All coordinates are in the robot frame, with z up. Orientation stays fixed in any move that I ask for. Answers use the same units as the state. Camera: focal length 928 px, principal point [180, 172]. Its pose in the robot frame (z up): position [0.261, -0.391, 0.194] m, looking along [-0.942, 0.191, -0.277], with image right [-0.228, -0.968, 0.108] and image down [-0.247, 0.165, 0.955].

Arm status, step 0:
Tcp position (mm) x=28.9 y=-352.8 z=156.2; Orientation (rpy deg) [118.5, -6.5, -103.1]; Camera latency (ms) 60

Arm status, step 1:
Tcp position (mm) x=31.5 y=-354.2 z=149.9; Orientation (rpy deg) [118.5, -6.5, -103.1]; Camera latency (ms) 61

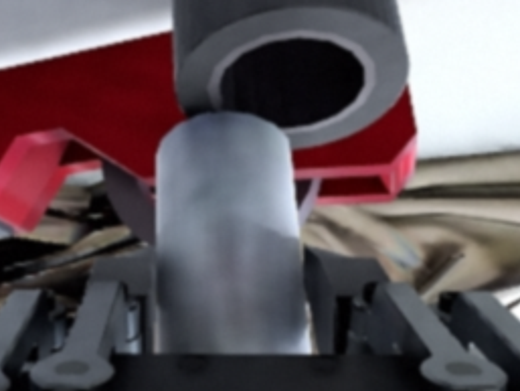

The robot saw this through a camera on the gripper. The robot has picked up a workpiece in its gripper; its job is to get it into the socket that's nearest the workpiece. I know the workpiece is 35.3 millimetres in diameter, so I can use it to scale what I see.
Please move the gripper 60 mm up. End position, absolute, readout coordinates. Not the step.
x=31.5 y=-354.2 z=209.9
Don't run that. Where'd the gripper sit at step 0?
x=28.9 y=-352.8 z=156.2
